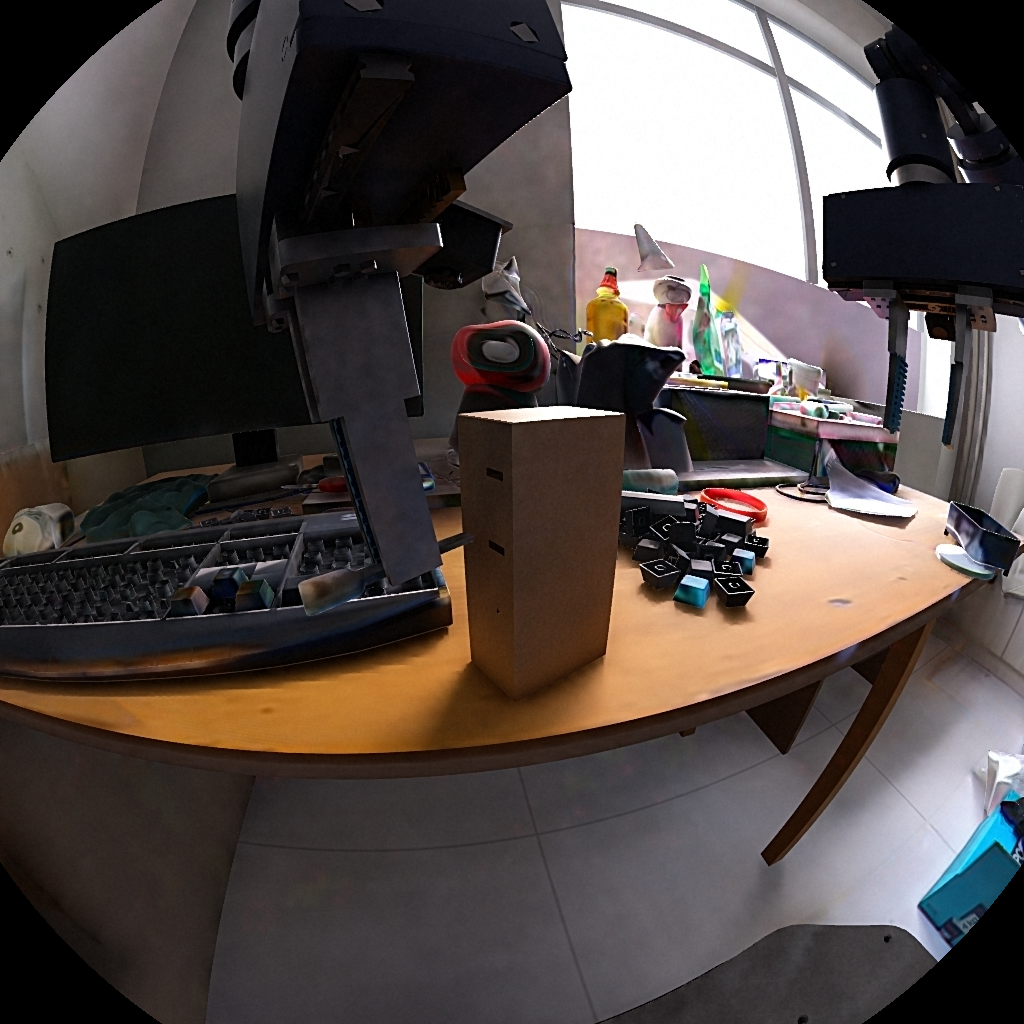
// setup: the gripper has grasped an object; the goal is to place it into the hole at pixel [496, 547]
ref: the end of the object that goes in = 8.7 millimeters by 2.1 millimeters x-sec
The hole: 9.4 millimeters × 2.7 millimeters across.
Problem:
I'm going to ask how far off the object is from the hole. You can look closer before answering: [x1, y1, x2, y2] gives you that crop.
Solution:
[400, 490, 520, 610]
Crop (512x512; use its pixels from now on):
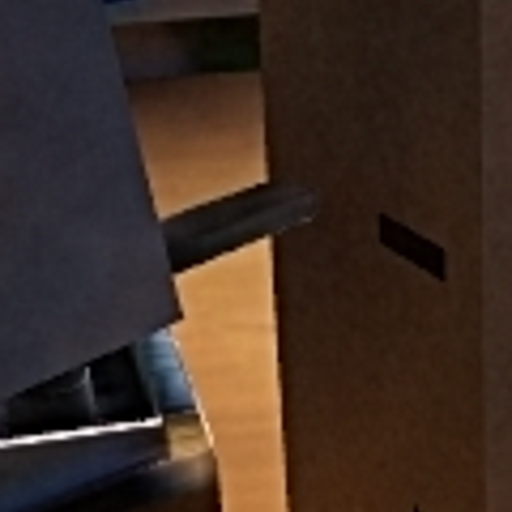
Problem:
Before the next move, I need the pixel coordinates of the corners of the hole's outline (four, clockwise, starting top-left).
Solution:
(377, 210), (445, 249), (445, 283), (378, 242)
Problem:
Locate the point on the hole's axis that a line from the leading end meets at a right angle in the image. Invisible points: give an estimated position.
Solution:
(367, 258)
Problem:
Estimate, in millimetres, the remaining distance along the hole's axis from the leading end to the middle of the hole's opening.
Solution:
4 mm
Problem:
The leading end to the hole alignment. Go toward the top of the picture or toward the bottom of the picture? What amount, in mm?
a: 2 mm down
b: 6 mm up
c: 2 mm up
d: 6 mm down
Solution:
d
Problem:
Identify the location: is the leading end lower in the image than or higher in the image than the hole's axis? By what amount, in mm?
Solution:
Higher, 6 mm
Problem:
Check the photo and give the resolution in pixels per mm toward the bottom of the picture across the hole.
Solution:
13.0
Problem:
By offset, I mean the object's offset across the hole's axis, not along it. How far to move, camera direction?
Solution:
7 mm toward the camera.
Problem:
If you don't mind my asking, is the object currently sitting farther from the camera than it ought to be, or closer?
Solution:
farther
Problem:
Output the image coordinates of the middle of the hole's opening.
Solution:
(411, 245)
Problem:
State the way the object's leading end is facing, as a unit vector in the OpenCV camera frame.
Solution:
[0.80, -0.29, 0.53]
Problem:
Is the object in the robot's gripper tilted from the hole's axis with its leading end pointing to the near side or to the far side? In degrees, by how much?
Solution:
Near side, 1°
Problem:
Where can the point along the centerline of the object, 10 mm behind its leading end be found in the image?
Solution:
(196, 234)
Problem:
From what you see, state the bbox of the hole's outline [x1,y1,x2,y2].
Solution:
[377, 210, 445, 283]
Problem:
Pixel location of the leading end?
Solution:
(306, 193)
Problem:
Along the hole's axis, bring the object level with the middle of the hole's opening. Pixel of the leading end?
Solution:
(348, 182)
